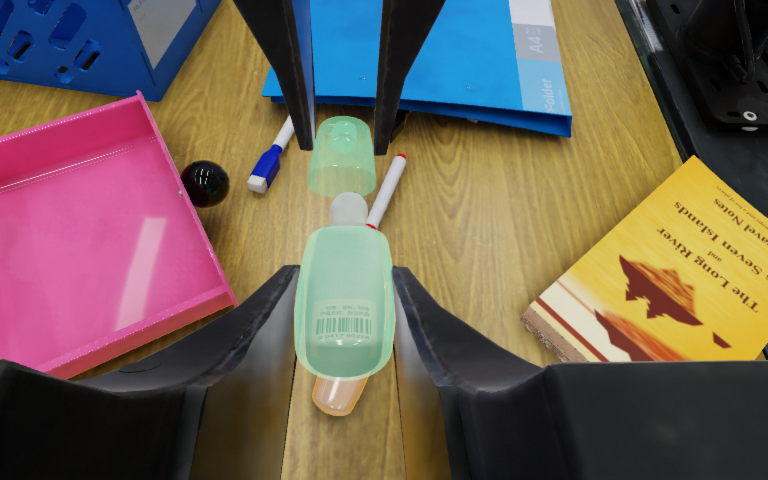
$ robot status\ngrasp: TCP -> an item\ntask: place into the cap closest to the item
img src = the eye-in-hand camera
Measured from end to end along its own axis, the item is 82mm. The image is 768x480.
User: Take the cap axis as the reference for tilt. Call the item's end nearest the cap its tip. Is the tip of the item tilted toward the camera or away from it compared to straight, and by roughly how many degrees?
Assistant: Away from the camera, 10.3°
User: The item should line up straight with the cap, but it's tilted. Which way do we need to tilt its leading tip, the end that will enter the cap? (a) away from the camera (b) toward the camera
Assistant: b
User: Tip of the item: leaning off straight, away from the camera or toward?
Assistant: Away
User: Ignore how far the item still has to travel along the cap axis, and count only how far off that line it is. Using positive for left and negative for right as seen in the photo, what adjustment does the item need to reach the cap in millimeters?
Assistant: +3.2 mm
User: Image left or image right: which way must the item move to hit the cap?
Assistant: Image left
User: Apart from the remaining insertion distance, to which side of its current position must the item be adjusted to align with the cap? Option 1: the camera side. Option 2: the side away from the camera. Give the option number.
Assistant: 1
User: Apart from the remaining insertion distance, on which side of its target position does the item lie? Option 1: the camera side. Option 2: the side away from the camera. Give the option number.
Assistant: 2
